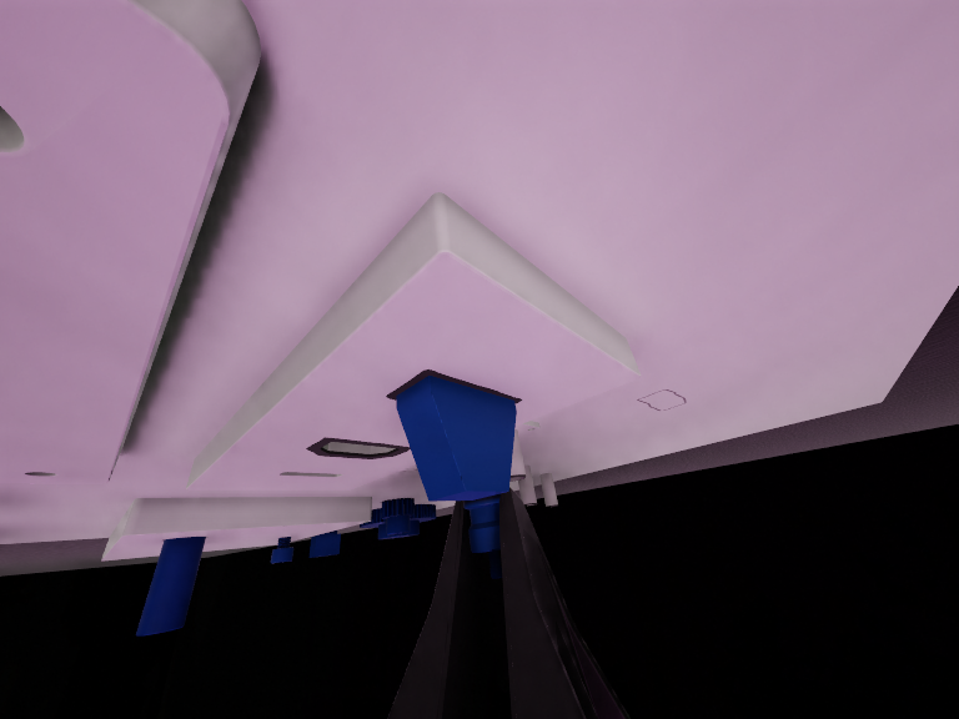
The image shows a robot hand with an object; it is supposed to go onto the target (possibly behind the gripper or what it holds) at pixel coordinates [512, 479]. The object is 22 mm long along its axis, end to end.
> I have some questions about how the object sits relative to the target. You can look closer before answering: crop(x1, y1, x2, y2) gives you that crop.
crop(400, 450, 560, 610)
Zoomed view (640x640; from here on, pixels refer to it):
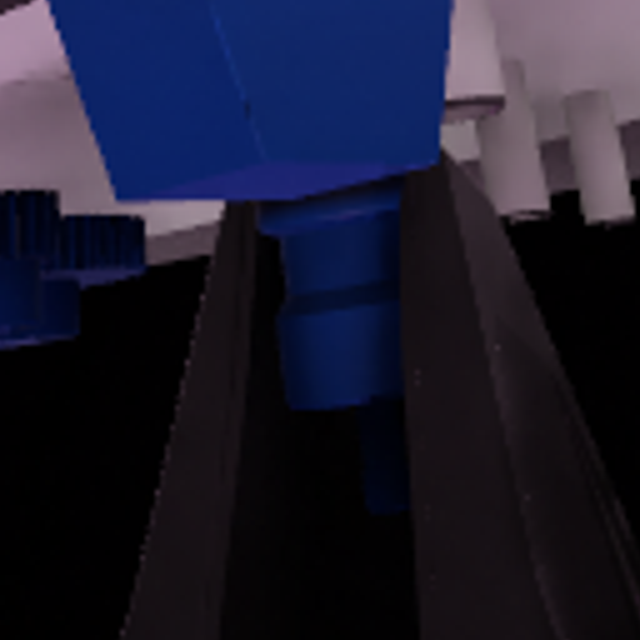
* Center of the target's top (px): (453, 115)
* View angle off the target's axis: 82°
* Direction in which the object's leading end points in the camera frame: [-0.15, -0.89, 0.43]
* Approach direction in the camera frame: [-0.12, -0.87, 0.48]
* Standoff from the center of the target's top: 3.0 mm
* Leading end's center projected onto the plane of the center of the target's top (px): (337, 130)
